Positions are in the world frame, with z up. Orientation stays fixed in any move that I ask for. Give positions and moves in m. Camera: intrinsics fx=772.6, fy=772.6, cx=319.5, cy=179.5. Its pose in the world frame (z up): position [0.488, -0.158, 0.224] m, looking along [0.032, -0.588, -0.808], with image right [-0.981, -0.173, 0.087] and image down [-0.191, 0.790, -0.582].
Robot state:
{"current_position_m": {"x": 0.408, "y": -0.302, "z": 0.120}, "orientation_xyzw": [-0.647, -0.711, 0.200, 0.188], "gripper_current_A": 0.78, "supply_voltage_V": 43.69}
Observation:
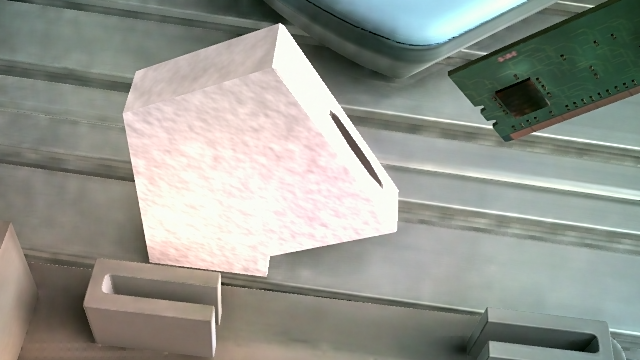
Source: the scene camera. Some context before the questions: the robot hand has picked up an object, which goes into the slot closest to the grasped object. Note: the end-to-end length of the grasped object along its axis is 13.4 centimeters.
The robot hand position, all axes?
{"x": 0.408, "y": -0.302, "z": 0.120}

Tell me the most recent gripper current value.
0.78 A

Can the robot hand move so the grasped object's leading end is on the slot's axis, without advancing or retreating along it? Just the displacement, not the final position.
{"x": 0.000, "y": 0.006, "z": 0.001}
